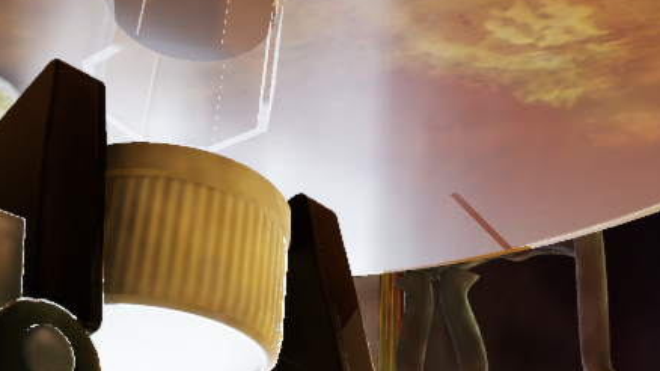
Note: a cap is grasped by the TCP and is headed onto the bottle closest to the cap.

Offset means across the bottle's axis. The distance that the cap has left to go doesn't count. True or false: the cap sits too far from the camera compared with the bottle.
True

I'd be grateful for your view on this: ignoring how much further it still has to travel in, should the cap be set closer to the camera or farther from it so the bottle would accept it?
closer

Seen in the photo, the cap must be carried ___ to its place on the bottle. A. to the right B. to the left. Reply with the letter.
B

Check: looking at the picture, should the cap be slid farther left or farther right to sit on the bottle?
Farther left

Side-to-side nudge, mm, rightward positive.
-1.2 mm
